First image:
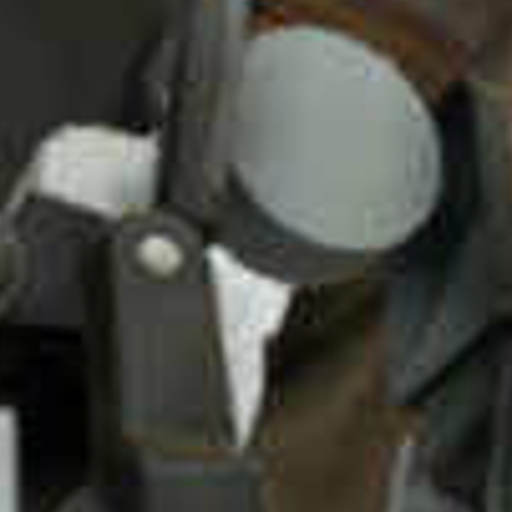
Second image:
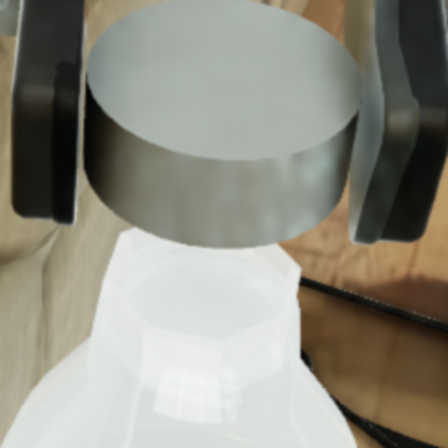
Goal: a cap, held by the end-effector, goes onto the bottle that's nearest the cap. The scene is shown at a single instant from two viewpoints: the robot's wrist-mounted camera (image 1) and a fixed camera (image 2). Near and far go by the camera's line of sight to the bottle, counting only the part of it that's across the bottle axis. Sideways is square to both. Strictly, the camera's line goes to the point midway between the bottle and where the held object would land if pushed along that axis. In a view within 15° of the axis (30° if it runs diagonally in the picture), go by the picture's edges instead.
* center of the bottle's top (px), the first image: [215, 262]
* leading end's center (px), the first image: [288, 177]
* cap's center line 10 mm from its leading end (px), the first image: [326, 141]
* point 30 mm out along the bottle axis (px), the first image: [320, 165]
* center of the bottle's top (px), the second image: [202, 275]
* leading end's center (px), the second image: [214, 160]
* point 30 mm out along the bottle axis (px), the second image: [221, 80]
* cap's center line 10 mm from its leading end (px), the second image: [222, 88]
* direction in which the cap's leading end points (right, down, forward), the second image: [-0.02, 0.76, 0.64]
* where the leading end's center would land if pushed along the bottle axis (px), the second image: [200, 293]
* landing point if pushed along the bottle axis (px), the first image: [218, 243]
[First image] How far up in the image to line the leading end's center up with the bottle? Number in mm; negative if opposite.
-1.6
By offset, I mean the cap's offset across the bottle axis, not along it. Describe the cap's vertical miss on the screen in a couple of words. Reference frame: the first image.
Too far up
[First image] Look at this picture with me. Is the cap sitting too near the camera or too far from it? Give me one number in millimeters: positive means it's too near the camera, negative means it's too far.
-2.6 mm
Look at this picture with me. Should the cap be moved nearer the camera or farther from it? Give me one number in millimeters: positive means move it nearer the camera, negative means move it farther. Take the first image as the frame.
+2.6 mm
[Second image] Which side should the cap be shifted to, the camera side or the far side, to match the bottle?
The far side, 3.0 mm.
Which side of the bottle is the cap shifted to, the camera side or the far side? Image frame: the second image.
The camera side, 3.0 mm.
